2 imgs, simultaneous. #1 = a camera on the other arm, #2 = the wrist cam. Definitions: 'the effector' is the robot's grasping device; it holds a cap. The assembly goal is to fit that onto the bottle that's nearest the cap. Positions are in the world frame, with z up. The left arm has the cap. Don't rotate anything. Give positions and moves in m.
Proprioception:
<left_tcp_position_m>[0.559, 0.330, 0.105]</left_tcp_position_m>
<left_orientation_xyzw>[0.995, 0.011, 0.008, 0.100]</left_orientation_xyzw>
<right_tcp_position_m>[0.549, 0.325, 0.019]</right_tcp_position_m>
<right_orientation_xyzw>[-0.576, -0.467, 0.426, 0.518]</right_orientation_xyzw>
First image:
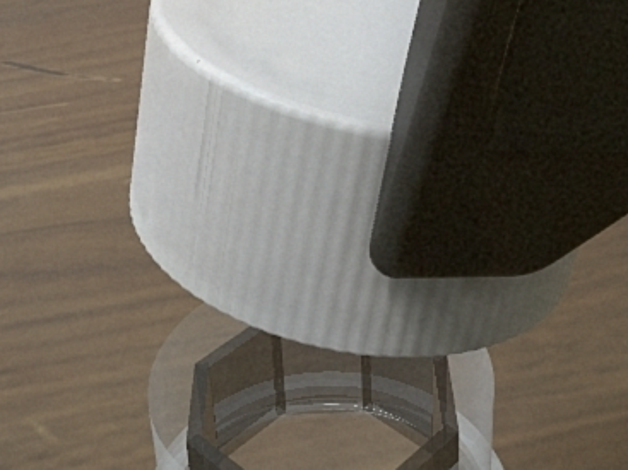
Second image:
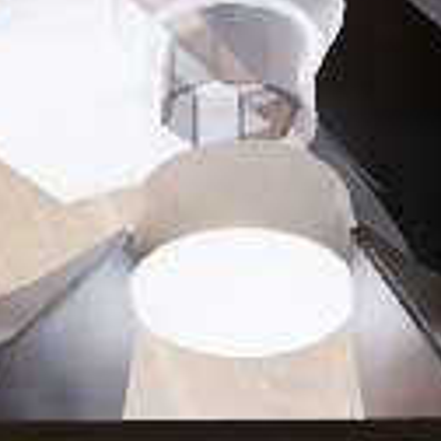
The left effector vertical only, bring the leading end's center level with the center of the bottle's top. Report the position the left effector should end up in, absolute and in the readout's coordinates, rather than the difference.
[0.559, 0.330, 0.084]

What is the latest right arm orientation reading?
[-0.576, -0.467, 0.426, 0.518]
